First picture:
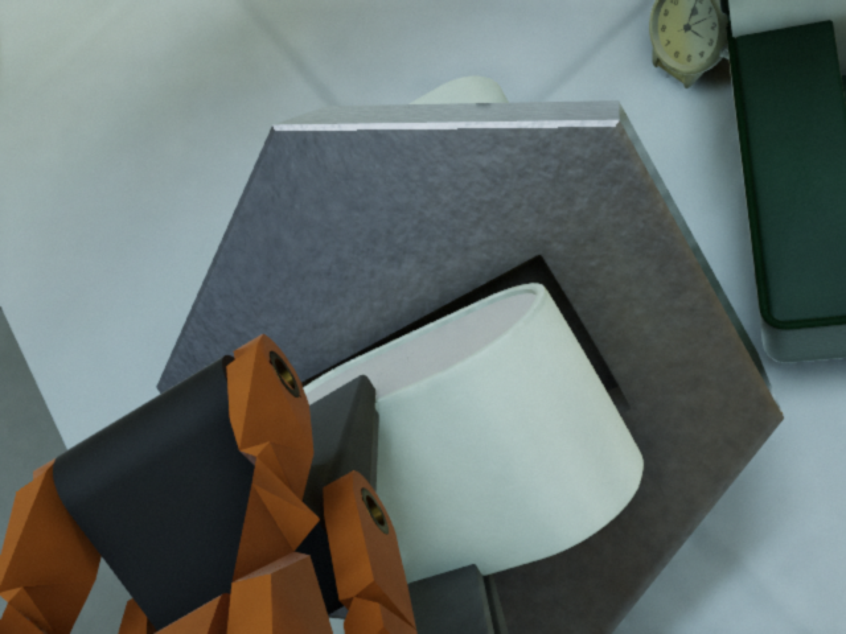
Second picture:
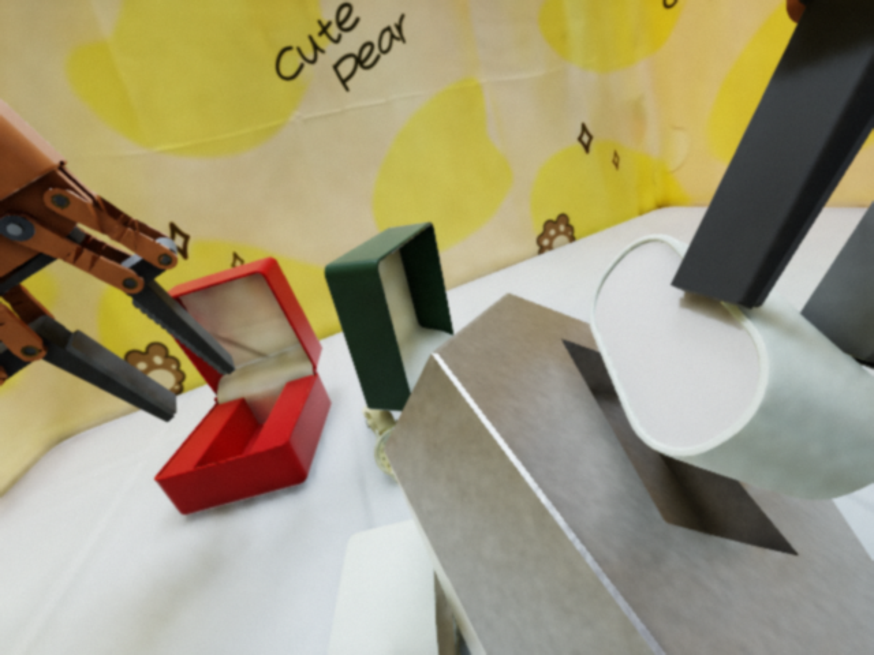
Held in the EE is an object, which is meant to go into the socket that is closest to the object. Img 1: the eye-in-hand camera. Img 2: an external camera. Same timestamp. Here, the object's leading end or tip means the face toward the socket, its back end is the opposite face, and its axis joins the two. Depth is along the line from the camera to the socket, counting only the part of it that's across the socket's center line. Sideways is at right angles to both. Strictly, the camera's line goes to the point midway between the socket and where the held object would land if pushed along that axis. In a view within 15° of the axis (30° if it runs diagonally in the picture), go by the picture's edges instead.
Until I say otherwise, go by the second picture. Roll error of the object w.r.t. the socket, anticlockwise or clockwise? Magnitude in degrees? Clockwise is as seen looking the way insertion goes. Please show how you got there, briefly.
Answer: Across its leading end, its midline runs from [631, 338] to [697, 464]
Matched to the socket, that would run from [630, 338] to [698, 465]
So it's rolled about 1° clockwise
Answer: 1° clockwise

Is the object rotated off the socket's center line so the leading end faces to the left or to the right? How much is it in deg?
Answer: 7° left

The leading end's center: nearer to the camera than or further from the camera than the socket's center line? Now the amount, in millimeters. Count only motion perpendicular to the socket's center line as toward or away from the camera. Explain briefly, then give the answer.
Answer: The second picture: leading end at [658, 391], socket at [653, 423]
The first picture: leading end at [462, 404], socket at [447, 402]
Let g be the gap along the axis, d the offset away from the second picture's camera, and s the offset to the right in the second picture
s ≈ -5.0 mm
In the second picture it looks 9.0 mm out along the axis: 0.92 g + 0.38 d + 0.01 s = 9.0
In the first picture it looks 3.3 mm across the axis (right is positive): 1.0 d + 0.07 s = 3.3
Solving: g = 8.3 mm, d = 3.6 mm
Answer: 3.6 mm further

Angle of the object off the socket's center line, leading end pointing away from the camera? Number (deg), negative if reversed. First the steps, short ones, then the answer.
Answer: If it were straight, the object would be seen about 71° from end-on
It's seen about 66° from end-on
Its back end leans 71 - 66 = 5° nearer to the camera, so its leading end points further from the camera
Answer: 5
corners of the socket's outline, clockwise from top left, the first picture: [276, 396], [541, 253], [633, 409], [366, 530]
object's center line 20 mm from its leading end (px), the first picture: [435, 449]
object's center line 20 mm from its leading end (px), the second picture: [709, 351]
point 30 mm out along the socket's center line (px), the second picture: [721, 352]
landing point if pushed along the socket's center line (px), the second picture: [642, 409]
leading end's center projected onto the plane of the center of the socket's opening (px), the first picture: [467, 390]

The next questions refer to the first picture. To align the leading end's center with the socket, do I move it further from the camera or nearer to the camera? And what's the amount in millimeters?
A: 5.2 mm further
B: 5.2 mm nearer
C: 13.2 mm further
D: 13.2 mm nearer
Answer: A

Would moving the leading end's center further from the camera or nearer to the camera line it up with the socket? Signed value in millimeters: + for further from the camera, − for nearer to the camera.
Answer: 5.2
